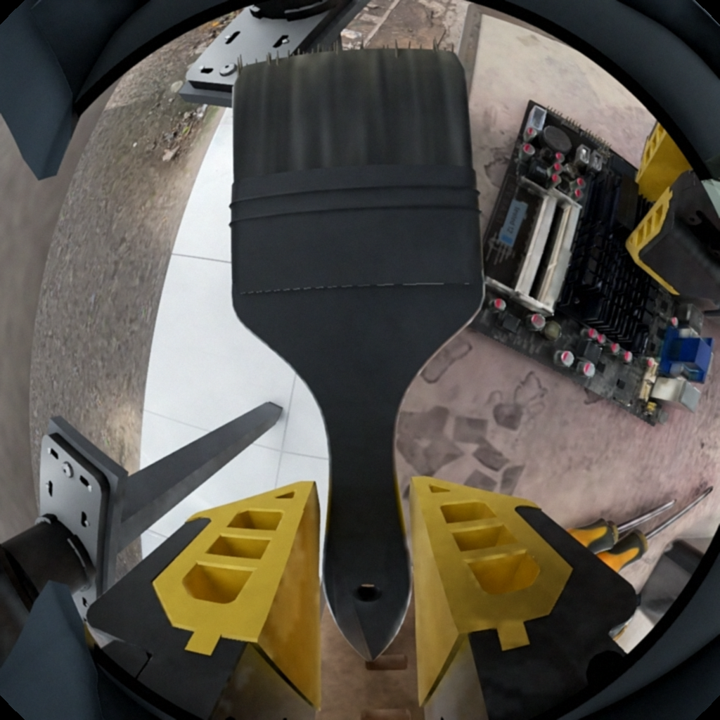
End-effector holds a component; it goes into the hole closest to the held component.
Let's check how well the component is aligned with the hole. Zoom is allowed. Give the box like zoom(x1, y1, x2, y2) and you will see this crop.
zoom(300, 560, 450, 710)
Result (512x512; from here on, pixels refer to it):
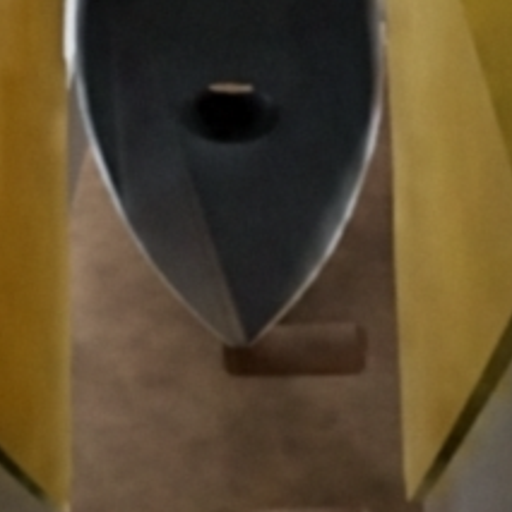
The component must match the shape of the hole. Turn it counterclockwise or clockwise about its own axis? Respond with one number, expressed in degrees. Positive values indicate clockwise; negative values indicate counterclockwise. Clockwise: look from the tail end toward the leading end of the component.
1
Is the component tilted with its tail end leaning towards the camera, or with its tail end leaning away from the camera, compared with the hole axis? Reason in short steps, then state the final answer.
If it were straight, the component would be seen about 37° from end-on
It's seen about 30° from end-on
Its tail end leans 37 - 30 = 7° towards the camera, so its leading end points away from the camera
So: Towards
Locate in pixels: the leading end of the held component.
[240, 334]
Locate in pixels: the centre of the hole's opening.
[295, 350]
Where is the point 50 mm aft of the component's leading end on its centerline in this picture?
[231, 101]
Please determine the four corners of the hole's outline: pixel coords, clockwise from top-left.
[223, 324], [367, 322], [370, 374], [219, 376]
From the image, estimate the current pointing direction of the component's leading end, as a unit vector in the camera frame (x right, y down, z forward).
[0.04, 0.99, 0.17]
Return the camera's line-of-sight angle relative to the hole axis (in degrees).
36°
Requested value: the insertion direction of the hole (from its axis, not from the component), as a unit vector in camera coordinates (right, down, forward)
[0.04, 1.00, 0.05]
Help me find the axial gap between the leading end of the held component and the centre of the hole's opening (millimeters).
5.1 mm
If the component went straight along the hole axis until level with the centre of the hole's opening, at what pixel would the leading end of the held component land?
[241, 355]
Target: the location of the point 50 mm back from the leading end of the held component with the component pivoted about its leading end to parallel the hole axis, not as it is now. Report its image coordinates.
[228, 64]
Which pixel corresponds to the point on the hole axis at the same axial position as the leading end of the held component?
[295, 329]
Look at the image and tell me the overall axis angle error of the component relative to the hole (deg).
7°
